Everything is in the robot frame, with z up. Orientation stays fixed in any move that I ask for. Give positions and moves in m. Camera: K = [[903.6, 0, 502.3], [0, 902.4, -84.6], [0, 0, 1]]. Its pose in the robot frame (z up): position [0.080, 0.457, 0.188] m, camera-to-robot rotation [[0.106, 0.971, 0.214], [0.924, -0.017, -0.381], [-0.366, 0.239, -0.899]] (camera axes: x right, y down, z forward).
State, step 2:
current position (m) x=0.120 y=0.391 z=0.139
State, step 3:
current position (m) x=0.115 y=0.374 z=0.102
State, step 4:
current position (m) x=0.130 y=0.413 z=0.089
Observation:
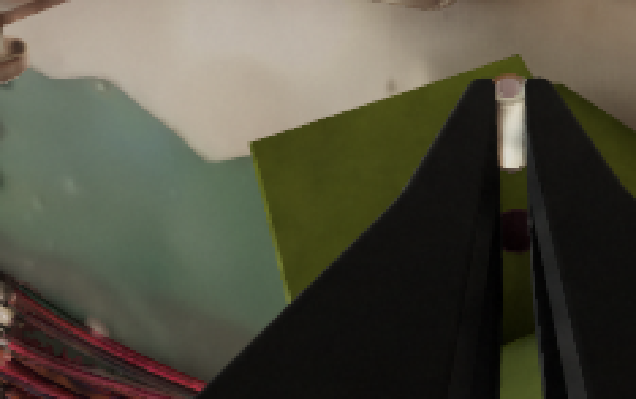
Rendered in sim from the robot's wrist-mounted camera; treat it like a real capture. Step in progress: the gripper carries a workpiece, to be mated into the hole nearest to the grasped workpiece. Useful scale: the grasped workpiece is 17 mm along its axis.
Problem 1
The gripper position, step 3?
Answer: x=0.115 y=0.374 z=0.102
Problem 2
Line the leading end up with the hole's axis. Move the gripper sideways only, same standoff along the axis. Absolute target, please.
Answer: x=0.131 y=0.414 z=0.090
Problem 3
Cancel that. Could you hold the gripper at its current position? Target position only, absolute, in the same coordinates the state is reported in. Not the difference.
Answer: x=0.130 y=0.413 z=0.089
